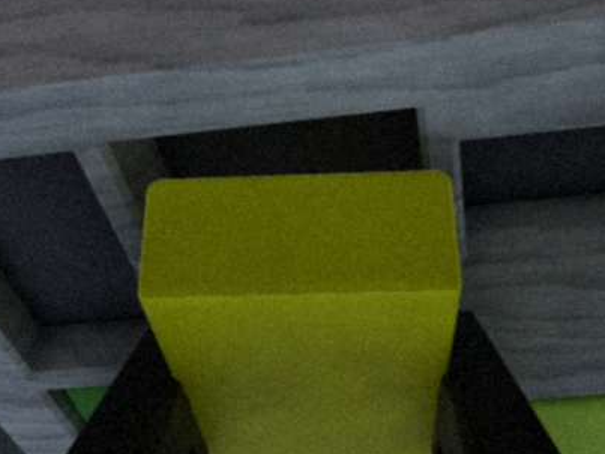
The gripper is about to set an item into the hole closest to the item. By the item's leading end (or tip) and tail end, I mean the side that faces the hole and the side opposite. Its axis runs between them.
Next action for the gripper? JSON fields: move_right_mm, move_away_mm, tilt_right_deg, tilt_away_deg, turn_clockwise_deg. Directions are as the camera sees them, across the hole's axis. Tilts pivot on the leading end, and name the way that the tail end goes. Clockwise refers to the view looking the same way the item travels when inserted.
{"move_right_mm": -0.7, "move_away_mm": 3.0, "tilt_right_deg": 0, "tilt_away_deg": -6, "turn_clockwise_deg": -6}
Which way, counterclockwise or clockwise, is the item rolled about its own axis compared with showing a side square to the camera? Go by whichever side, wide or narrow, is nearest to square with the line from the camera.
Counterclockwise
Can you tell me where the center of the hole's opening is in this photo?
(305, 291)
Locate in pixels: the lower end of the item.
(311, 302)
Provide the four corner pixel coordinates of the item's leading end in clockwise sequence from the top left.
(145, 174), (451, 163), (424, 389), (220, 393)
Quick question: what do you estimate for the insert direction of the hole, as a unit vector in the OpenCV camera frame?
[0.01, -0.77, 0.64]
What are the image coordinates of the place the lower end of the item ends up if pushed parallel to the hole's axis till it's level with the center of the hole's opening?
(311, 278)
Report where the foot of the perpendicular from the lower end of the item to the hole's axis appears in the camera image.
(305, 315)
